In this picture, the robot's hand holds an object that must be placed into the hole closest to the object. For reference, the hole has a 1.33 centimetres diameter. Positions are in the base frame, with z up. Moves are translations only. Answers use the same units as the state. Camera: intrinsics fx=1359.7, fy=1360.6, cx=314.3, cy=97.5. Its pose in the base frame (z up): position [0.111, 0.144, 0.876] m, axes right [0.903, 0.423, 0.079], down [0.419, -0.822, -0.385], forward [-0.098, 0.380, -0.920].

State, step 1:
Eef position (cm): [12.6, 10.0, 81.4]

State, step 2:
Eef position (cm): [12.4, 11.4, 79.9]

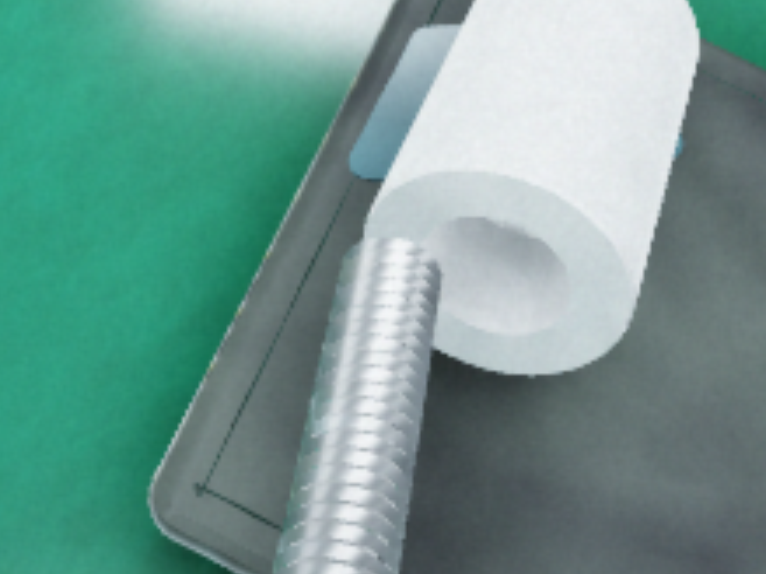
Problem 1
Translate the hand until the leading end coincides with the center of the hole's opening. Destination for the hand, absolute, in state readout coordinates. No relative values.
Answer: [13.2, 12.0, 79.1]
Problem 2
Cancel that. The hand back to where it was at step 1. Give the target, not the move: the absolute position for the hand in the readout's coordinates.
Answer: [12.6, 10.0, 81.4]
